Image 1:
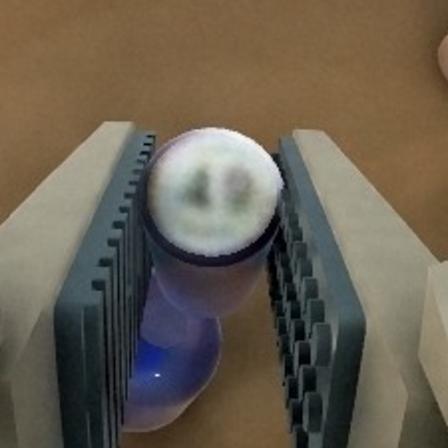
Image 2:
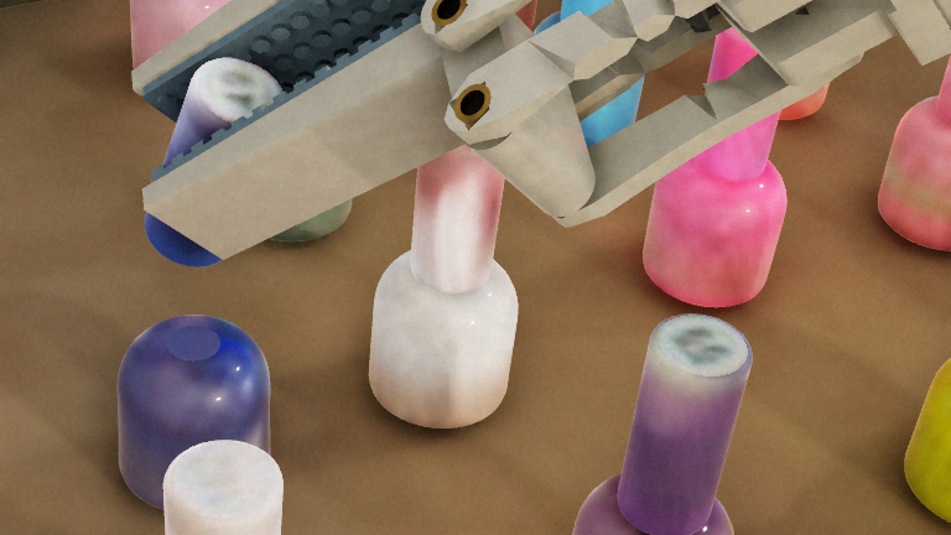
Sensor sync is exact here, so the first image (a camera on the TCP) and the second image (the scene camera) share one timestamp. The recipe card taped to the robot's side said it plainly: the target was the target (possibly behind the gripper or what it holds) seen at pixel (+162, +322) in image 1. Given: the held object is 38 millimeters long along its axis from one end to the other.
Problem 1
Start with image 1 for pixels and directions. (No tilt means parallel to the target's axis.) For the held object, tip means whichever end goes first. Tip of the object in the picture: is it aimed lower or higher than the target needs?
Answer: higher

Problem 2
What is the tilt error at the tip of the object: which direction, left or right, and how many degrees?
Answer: Right, 15°

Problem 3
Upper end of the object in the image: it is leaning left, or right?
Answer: left

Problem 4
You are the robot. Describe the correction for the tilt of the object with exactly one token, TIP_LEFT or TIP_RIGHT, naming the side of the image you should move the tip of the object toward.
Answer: TIP_LEFT

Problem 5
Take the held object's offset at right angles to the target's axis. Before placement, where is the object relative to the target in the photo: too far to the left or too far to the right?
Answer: It's too far to the right.
